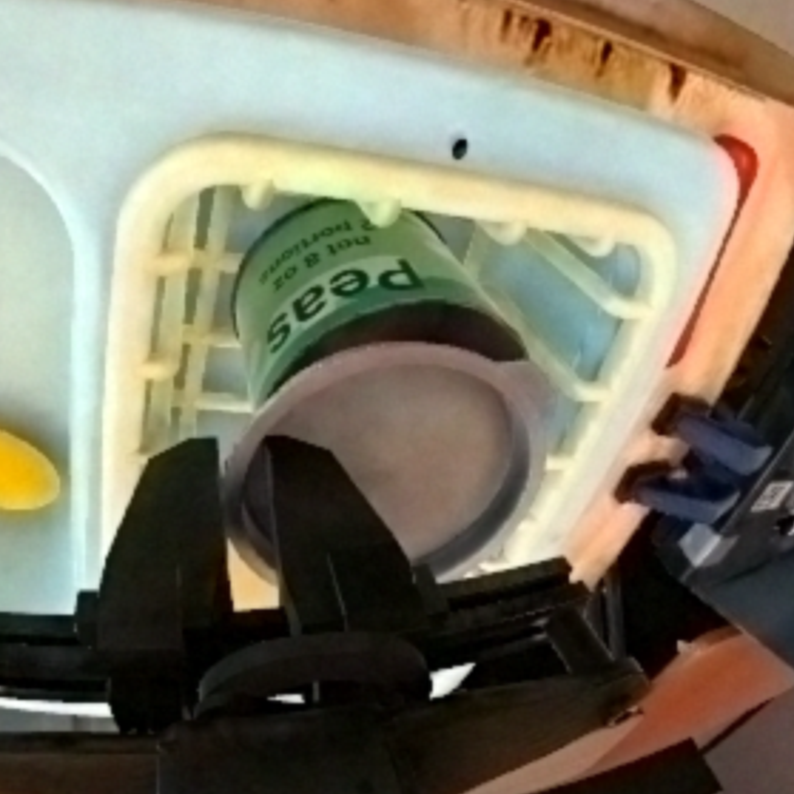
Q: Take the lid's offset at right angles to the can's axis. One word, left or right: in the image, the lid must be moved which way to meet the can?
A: right
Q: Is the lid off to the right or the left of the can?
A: It's off to the left.
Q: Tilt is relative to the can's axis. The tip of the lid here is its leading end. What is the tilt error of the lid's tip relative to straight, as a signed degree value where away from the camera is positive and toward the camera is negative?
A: +9.1°
